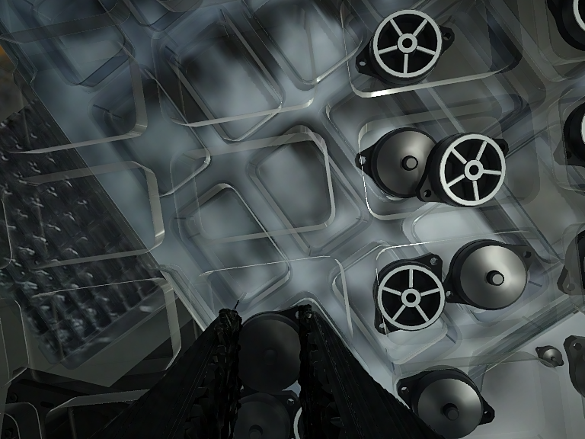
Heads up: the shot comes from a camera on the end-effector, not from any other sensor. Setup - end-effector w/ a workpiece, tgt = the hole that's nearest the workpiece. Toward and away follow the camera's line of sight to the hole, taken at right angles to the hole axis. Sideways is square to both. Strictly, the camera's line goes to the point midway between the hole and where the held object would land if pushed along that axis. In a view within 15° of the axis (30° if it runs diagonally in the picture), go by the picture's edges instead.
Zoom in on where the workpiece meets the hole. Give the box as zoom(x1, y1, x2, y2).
zoom(40, 109, 370, 439)
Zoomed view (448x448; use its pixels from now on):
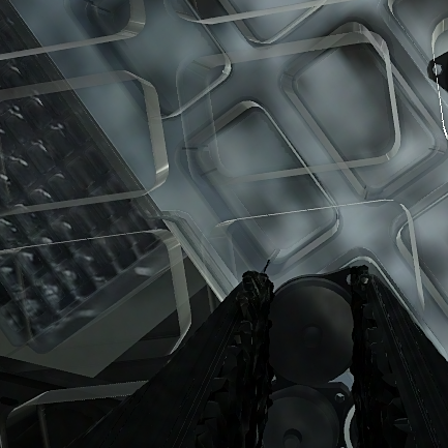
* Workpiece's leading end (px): [311, 325]
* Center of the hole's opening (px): [313, 276]
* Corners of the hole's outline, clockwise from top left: [200, 223], [410, 196], [429, 331], [220, 353]
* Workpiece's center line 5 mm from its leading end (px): [311, 332]
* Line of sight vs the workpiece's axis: 12.8 degrees
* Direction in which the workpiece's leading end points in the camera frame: [-0.06, 0.09, 0.99]
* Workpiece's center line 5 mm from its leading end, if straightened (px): [307, 335]
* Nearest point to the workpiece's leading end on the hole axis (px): [309, 284]
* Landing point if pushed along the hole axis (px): [315, 316]
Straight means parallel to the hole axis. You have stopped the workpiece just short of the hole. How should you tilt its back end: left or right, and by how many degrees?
Left, 4.7°
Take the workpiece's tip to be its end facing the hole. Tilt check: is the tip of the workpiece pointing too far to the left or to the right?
left
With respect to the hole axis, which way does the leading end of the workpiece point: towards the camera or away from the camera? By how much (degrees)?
10.5 degrees away
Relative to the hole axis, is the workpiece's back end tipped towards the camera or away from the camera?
Towards
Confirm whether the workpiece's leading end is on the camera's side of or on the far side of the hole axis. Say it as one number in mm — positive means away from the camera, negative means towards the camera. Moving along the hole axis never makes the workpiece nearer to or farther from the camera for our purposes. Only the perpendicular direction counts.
7.0
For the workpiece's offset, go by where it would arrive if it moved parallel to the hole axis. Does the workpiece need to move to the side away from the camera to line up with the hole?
No
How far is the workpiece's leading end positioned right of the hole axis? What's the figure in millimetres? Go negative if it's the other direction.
3.7
